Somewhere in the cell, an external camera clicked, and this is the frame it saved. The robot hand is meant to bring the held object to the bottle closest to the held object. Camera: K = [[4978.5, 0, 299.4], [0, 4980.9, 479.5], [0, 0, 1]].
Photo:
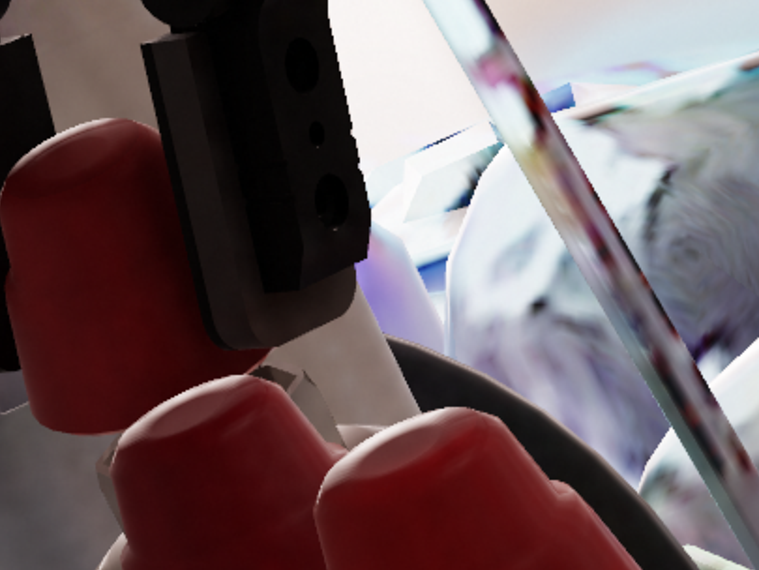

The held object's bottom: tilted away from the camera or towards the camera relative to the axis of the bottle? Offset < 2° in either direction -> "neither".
away
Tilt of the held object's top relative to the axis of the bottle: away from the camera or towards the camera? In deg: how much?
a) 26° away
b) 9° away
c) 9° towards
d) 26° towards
c
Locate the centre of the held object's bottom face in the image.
[167, 355]
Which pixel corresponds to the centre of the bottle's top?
[200, 419]
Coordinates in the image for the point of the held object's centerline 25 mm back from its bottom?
[82, 180]
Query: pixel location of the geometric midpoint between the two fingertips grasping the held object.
[143, 290]
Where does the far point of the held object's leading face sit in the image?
[140, 301]
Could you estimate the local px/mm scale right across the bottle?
8.4
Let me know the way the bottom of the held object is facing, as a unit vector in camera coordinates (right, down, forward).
[0.38, 0.81, 0.45]
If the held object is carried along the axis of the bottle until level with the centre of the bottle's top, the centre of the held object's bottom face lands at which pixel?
[199, 420]
